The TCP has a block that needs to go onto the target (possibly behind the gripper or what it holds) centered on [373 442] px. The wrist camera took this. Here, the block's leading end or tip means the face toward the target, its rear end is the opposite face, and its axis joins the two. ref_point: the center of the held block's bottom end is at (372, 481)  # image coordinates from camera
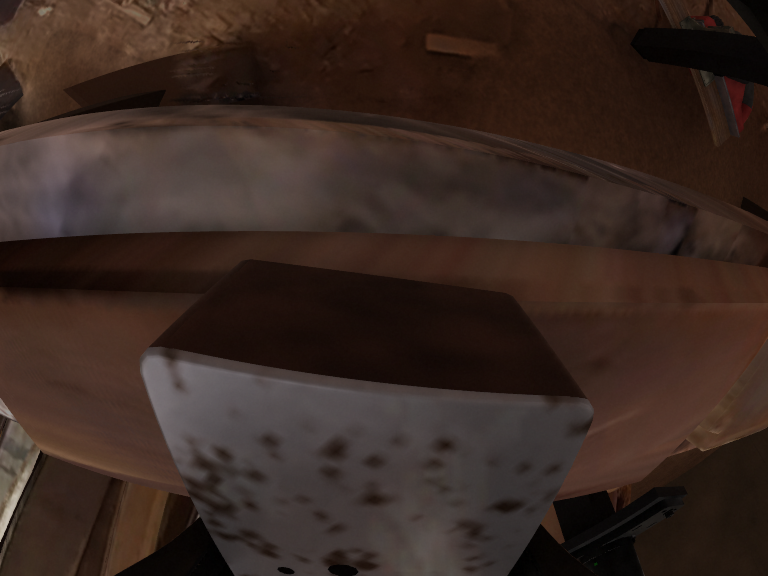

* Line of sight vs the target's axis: 58 deg
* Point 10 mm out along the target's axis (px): (374, 469)
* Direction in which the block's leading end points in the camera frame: [0.01, -0.37, 0.93]
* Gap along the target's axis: 17.2 mm
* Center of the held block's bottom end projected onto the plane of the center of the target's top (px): (370, 433)
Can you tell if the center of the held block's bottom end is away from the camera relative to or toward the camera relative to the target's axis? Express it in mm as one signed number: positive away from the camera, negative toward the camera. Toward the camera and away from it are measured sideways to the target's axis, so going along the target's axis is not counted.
-5.8
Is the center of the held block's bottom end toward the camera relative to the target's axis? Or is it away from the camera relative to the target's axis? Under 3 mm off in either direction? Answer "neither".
Toward
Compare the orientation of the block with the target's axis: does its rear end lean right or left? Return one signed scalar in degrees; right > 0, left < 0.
-3
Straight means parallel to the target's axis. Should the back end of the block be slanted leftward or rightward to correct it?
It should be slanted rightward.
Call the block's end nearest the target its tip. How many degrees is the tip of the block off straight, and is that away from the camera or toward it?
12°, away from the camera
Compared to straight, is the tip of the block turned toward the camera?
No
